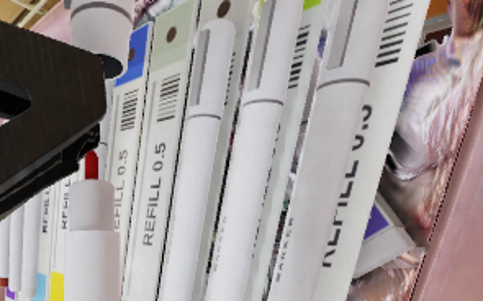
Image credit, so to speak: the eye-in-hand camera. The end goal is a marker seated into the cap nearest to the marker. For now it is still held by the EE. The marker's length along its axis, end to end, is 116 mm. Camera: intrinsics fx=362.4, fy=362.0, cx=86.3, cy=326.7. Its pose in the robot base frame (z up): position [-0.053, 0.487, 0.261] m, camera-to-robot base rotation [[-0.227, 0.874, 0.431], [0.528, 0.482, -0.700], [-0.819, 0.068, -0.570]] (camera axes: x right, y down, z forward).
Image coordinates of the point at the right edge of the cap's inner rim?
(123, 69)
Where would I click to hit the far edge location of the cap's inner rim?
(97, 79)
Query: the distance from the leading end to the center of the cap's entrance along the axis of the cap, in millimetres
19.4 mm
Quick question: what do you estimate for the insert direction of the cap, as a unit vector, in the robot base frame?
[-0.95, -0.30, -0.02]
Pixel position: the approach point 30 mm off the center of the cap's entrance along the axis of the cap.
(87, 204)
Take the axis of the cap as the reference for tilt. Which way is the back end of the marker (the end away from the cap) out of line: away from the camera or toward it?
Toward it
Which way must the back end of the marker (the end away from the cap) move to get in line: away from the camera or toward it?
Away from the camera
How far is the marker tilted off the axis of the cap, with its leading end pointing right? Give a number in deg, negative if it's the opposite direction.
-4.9
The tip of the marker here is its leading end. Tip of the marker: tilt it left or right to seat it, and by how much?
Right by 4.9°
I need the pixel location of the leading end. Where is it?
(91, 150)
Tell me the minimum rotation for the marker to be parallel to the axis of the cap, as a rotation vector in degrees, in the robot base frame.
[1, -2, -5]
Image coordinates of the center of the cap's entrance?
(98, 67)
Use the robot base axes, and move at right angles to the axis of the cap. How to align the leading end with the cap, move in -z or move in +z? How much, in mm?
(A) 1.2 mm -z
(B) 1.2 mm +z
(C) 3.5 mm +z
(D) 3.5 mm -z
D
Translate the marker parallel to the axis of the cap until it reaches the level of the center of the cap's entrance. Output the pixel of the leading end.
(98, 52)
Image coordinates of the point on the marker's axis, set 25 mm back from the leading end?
(92, 264)
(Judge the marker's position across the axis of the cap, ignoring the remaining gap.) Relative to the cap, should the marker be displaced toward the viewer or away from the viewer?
Away from the viewer
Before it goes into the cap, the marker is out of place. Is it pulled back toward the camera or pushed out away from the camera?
Pulled back
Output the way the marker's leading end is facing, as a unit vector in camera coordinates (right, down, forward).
[-0.01, -0.99, -0.15]
